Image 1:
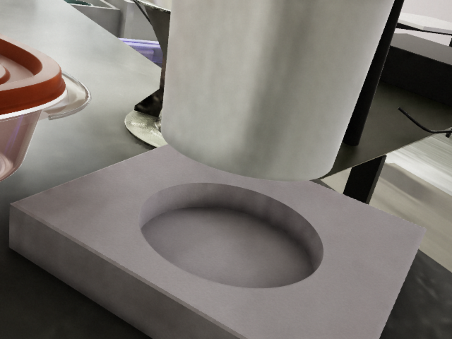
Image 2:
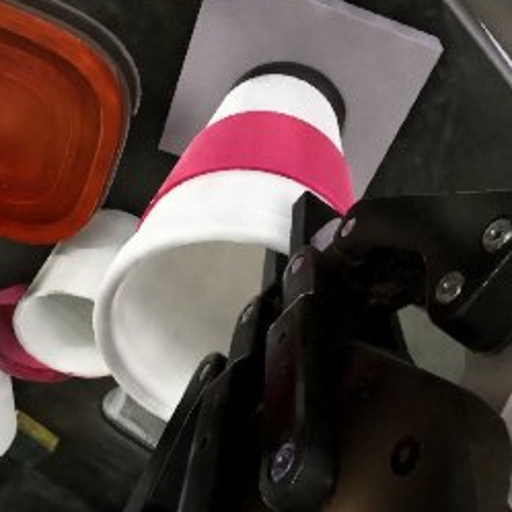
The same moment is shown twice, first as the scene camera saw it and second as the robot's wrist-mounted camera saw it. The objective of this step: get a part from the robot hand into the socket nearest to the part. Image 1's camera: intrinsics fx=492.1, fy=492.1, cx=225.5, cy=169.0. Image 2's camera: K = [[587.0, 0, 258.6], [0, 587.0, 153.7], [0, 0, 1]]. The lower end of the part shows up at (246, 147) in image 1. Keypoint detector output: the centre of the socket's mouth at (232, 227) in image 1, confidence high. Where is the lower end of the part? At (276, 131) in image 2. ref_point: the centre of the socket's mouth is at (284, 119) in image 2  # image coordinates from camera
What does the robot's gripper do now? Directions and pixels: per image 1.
Tilt the part's back end 3.9 degrees closer to the camera, pivoting on its leading end. Move the part 8.6 mm closer to the camera. Then guide it straight in.
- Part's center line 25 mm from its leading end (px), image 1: (260, 84)
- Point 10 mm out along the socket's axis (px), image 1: (237, 205)
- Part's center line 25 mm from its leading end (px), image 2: (272, 152)
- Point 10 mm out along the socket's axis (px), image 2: (283, 127)
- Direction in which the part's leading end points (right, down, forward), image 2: [0.11, -0.45, 0.88]
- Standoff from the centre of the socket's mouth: 31.3 mm
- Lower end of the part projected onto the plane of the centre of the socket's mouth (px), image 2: (280, 106)
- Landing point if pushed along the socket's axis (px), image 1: (230, 215)

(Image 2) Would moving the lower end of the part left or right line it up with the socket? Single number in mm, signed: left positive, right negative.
-3.4

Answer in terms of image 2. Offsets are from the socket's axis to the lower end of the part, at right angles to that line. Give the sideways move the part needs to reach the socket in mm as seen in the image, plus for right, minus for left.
+3.4 mm
